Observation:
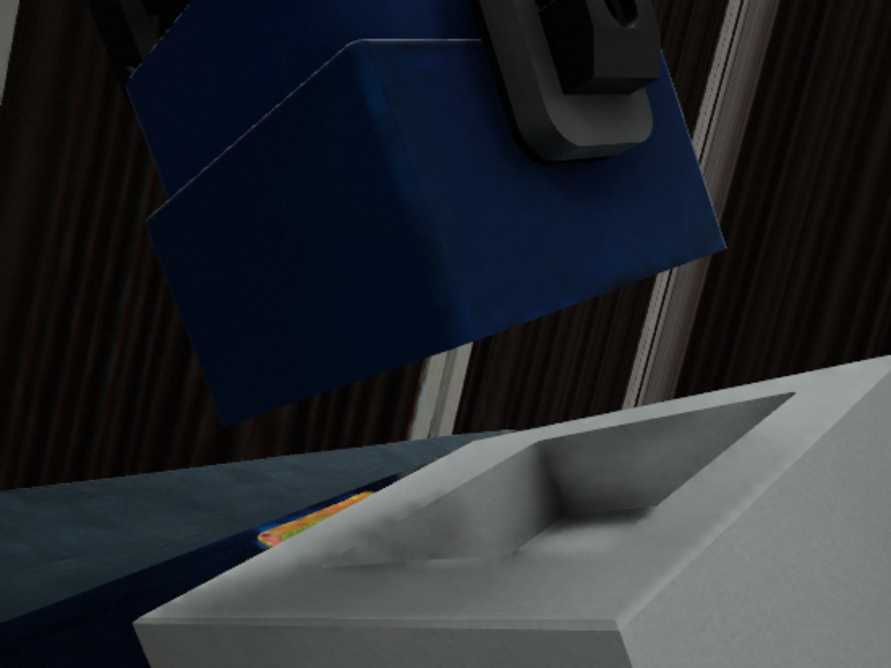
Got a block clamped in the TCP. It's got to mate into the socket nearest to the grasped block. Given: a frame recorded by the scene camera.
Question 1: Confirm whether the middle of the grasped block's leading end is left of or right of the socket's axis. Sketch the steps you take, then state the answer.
Leading end at (474, 337), socket at (561, 478)
Gap along the axis ≈ 28.1 mm
Pushed straight in, it lands at (532, 497)
Its miss has a component of 33.6 px left
Scale that way ≈ 5.89 px/mm
Offset = 33.6 / 5.89 = 5.7 mm
So: Left
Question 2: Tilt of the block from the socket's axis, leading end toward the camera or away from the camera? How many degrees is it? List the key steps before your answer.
If it were straight, the block would be seen about 88° from end-on
It's seen about 90° from end-on
Its rear end leans 90 - 88 = 2° away from the camera, so its leading end points toward the camera
So: Toward, 2°
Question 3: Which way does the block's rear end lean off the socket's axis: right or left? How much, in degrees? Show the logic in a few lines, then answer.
Leading end at (474, 337)
50 mm back along its center line: (367, 37)
If it were straight, that would be at (365, 36)
The difference has a component of 1.5 px right
At about 6.37 px/mm, that's 1.5 / 6.37 = 0.2 mm
Its rear end leans asin(0.2 / 50) = 0° that way
So: 0°
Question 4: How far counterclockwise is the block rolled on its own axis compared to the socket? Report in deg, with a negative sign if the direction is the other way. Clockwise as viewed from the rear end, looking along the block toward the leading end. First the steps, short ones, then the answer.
Across its leading end, its midline runs from (317, 394) to (588, 296)
Matched to the socket, that would run from (322, 393) to (583, 298)
So it's rolled about 2° clockwise
So: -2
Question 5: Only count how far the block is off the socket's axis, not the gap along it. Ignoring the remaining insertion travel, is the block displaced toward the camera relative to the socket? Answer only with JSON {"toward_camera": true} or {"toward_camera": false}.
{"toward_camera": true}
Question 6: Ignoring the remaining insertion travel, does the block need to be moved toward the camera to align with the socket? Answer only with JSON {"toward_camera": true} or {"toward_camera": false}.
{"toward_camera": false}
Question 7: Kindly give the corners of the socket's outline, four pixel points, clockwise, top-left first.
(317, 567), (537, 440), (799, 390), (604, 548)
